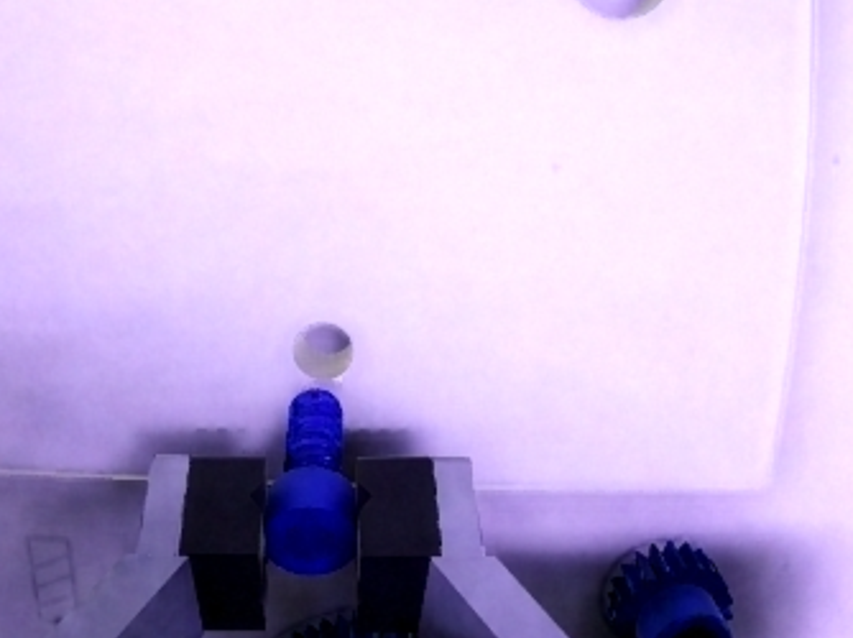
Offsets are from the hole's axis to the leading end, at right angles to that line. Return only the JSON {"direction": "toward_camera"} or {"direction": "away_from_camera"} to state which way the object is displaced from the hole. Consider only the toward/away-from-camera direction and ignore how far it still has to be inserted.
{"direction": "away_from_camera"}

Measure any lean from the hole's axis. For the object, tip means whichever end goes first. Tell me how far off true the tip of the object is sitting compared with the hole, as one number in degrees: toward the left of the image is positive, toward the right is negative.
6°

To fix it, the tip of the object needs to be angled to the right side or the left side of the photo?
It needs to be angled to the right side.

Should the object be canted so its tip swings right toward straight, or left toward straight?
Right

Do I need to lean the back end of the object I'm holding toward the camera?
Yes.

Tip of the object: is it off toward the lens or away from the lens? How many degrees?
Toward the lens, 16°

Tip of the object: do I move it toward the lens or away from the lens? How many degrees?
Away from the lens, 16°
